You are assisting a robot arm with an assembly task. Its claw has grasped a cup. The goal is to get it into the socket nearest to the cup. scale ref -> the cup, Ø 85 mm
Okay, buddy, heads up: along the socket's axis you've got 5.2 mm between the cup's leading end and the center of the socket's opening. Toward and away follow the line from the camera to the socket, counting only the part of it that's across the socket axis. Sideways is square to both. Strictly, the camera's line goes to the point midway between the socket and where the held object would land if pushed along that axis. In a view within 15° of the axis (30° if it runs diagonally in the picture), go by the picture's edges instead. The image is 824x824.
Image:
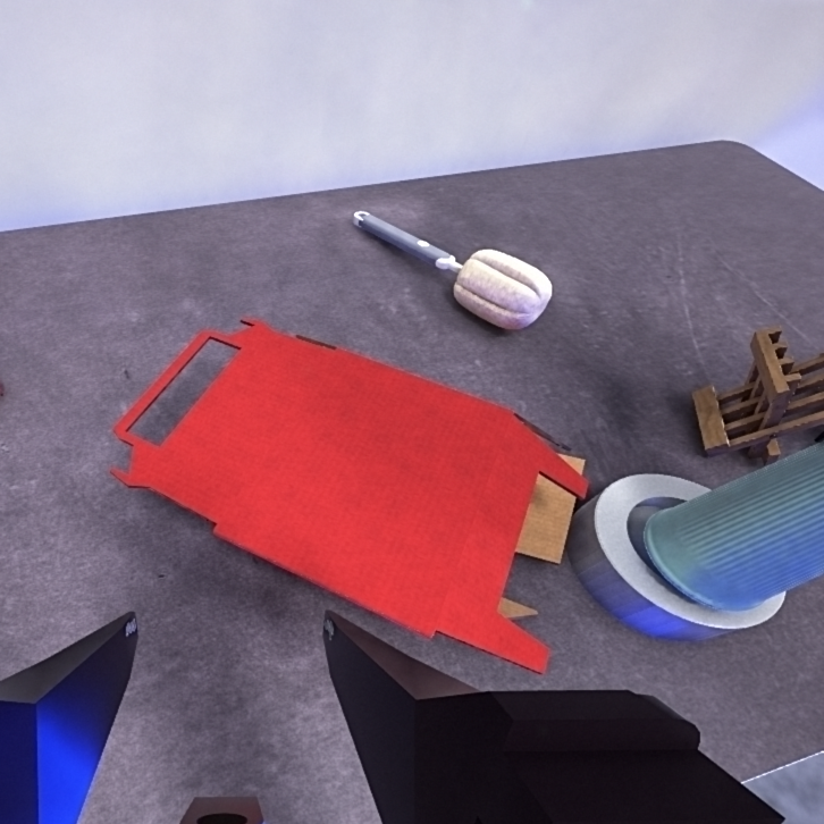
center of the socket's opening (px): (687, 543)
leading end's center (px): (702, 557)
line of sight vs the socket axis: 54.7 degrees
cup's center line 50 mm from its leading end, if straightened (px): (785, 520)
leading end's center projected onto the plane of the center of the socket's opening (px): (695, 561)

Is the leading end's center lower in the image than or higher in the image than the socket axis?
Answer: lower

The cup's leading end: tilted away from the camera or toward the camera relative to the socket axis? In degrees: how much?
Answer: toward, 3.7 degrees

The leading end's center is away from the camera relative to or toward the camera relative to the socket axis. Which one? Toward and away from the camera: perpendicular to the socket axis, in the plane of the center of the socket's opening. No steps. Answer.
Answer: toward

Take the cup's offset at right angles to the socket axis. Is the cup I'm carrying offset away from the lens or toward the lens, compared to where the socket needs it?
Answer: It's offset toward the lens.
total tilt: 3.7 degrees
